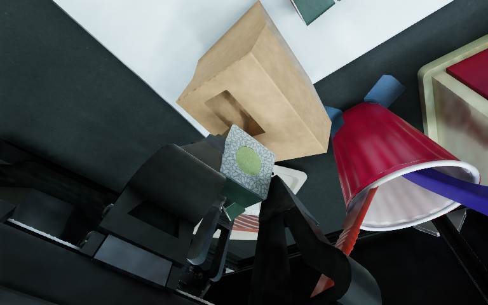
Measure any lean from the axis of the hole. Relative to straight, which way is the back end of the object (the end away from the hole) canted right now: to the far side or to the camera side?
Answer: Camera side

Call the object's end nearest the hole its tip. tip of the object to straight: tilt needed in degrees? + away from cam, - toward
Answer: -8°

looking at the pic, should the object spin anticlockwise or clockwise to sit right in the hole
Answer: clockwise

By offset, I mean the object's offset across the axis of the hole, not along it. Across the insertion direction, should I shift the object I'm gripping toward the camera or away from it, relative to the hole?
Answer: I should shift it toward the camera.

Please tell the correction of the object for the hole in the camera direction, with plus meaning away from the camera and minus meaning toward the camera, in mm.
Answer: -6.0 mm

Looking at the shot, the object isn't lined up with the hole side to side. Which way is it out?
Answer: Right
